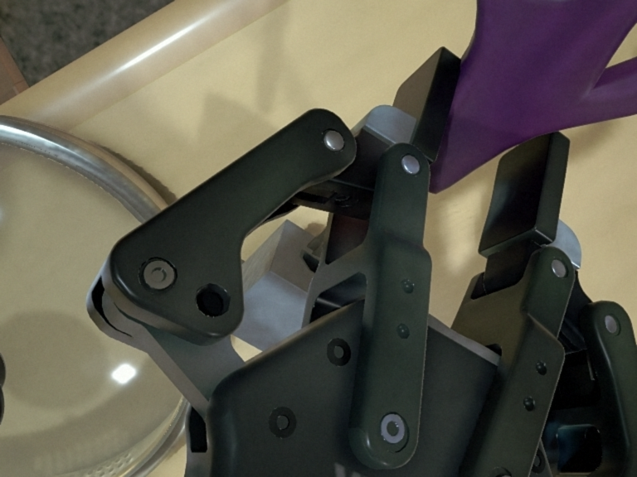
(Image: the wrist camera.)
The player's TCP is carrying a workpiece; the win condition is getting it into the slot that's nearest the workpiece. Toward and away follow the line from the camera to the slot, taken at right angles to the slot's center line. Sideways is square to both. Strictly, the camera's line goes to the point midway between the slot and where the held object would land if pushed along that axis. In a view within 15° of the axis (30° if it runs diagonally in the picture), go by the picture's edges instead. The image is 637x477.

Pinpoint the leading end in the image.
(315, 253)
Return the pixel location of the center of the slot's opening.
(317, 267)
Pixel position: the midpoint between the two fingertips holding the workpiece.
(485, 111)
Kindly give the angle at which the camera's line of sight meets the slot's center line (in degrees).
47°
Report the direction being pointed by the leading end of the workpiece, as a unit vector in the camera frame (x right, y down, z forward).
[-0.47, 0.43, 0.77]
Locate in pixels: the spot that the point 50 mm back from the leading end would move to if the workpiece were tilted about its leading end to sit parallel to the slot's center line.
(394, 182)
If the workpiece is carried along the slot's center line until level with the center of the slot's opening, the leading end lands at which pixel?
(312, 256)
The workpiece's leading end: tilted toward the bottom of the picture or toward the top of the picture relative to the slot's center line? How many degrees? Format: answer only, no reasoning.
0°
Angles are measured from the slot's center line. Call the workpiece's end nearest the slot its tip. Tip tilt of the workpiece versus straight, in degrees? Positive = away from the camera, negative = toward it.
+9°
